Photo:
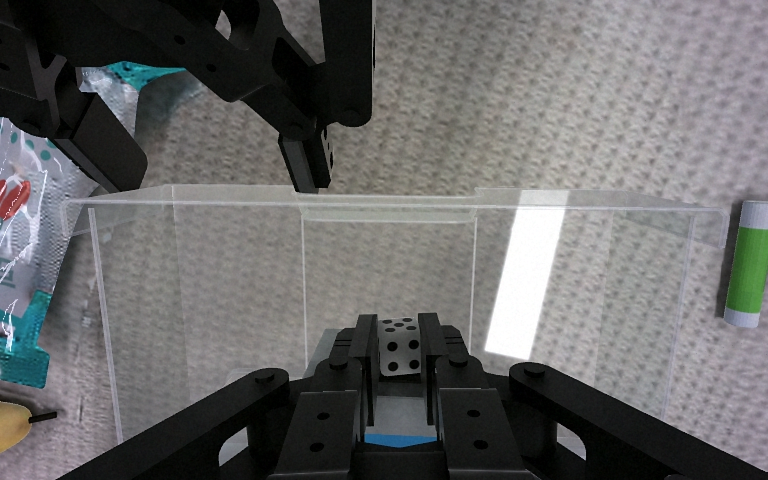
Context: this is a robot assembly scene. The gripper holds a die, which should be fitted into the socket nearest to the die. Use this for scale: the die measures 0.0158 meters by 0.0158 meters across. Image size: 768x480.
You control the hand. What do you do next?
Swing the die's tail end 3° right, pivoting on its leading end. Twist it 10° clockwise, as seen from its tail end. Shift the die 7.7 mm farther from the camera. Then push it straight in.

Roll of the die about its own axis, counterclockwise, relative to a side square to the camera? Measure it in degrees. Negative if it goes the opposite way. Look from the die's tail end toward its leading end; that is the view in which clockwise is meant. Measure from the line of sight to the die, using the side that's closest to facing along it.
9

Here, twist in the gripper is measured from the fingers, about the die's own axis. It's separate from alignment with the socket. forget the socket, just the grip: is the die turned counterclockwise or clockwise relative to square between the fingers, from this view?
counterclockwise

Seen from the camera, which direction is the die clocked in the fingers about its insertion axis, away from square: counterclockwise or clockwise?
counterclockwise

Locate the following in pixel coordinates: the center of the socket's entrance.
(404, 366)

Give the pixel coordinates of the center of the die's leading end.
(400, 365)

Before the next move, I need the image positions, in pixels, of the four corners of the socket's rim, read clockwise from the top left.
(379, 353), (429, 355), (433, 381), (376, 379)

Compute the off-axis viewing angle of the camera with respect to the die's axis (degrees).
61°

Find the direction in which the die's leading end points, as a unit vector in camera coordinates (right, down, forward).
[0.04, 0.98, 0.21]

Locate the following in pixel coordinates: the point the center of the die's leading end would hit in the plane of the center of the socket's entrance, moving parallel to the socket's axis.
(400, 376)
